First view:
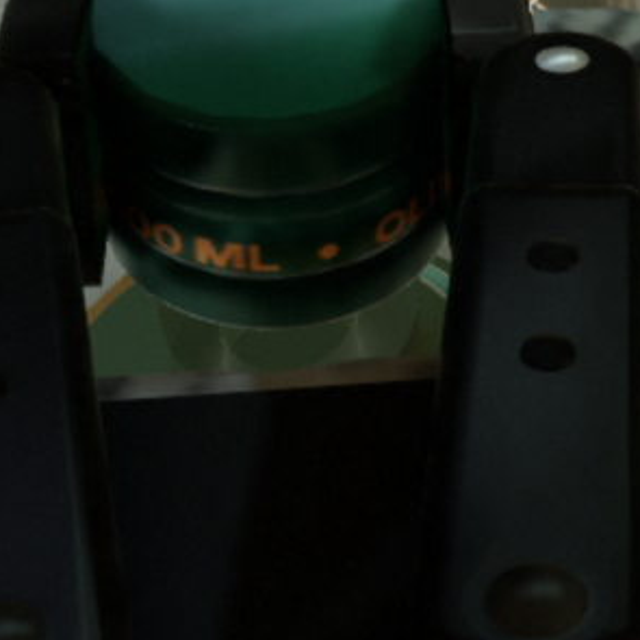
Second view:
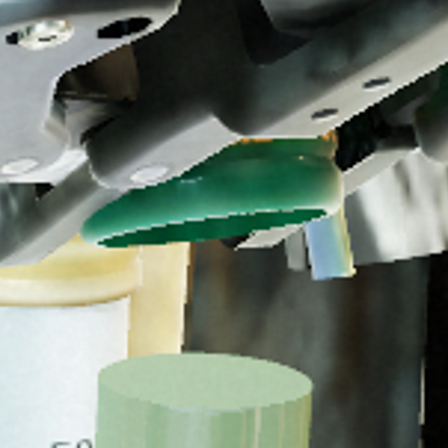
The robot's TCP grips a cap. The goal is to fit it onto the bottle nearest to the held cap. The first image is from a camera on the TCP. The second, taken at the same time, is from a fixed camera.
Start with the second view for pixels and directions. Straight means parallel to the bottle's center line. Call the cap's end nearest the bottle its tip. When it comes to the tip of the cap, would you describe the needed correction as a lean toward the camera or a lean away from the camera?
Away
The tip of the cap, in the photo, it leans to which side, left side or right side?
right
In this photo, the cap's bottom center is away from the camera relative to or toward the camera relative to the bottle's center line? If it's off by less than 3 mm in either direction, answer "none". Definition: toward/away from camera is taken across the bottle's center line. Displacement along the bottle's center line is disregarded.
none
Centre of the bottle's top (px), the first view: [289, 286]
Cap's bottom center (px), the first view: [280, 205]
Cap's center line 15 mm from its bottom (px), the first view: [274, 75]
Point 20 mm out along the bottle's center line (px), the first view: [281, 197]
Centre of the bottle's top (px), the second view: [204, 380]
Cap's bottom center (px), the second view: [212, 228]
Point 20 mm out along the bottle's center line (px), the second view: [213, 216]
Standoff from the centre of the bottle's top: 19 mm
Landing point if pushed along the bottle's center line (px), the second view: [204, 380]
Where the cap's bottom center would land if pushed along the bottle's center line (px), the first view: [288, 287]
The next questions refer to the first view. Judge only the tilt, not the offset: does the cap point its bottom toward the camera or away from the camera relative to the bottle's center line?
Toward
